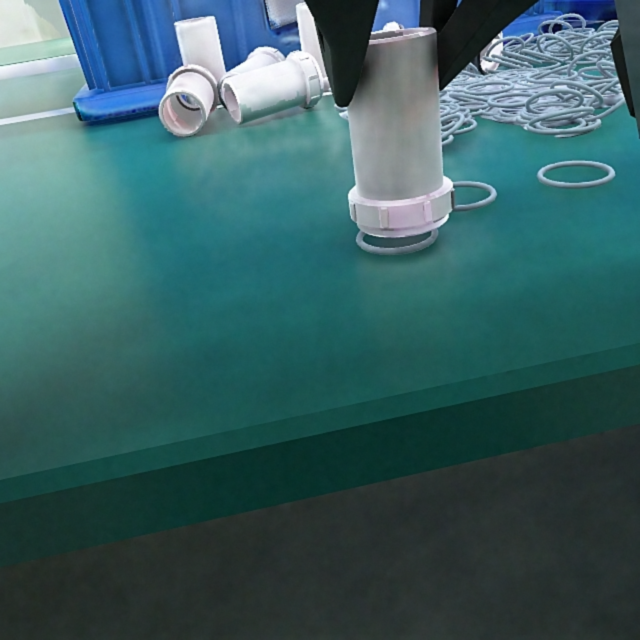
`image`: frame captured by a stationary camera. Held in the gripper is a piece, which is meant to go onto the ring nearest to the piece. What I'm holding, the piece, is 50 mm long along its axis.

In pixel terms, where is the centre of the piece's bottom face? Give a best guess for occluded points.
(402, 221)
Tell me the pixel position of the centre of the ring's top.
(396, 232)
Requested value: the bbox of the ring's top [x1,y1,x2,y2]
[356, 216, 438, 250]
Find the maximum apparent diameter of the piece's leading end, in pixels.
92 px
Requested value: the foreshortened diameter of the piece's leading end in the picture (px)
31 px
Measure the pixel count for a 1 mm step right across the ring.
3.4
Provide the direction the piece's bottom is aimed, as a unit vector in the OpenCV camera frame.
[0.14, 0.87, 0.47]
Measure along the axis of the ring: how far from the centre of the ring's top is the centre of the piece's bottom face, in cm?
0.3 cm
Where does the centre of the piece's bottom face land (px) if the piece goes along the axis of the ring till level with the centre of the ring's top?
(403, 231)
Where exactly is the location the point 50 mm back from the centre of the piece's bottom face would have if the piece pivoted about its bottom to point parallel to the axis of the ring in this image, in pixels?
(389, 37)
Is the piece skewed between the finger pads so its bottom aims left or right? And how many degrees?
Right, 1 deg
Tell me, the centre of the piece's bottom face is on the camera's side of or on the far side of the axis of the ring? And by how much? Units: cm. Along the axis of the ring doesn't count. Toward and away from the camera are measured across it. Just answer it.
0.0 cm
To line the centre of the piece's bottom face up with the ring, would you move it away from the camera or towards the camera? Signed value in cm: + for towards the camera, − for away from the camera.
0.0
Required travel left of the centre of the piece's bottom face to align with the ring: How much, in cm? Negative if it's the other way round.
0.2
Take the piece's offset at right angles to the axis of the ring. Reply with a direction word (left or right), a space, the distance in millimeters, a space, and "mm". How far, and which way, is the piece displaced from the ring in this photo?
right 2 mm
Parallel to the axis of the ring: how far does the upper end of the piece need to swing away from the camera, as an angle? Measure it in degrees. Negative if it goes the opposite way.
-2
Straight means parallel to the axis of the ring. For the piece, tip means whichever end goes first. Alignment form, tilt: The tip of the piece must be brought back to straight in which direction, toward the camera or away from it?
The tip must be brought back 2° away from the camera.
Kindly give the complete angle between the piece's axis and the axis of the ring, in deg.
2 deg
